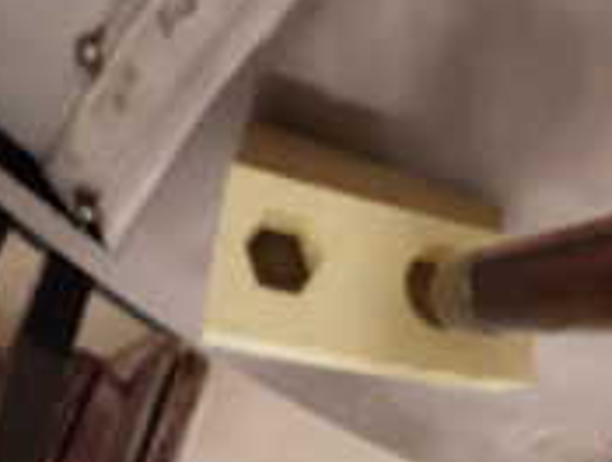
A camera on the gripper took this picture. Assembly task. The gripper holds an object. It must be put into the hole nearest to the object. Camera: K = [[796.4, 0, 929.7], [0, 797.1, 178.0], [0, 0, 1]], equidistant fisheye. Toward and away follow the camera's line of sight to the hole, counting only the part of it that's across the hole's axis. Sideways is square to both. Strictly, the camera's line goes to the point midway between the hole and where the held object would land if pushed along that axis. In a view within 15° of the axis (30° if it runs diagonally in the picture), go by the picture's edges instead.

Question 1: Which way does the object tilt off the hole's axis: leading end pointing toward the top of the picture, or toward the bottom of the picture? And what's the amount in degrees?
Up, 7°

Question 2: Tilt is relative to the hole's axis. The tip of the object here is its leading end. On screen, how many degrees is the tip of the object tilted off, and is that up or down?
7°, up

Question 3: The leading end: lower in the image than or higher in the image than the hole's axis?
Lower

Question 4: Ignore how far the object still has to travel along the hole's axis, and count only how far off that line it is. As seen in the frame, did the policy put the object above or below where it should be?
Below
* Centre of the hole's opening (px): (443, 286)
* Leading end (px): (464, 294)
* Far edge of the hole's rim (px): (476, 269)
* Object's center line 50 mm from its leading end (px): (529, 286)
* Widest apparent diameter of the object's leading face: 79 px
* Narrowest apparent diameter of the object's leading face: 68 px
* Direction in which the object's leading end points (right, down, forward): [-0.83, 0.16, 0.54]
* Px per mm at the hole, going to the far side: 2.5

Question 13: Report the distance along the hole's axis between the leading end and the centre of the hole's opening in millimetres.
Hard to tell at this size: about 0 to 25 mm. A closer look would help.
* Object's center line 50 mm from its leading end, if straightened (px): (524, 264)
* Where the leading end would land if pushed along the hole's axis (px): (446, 303)
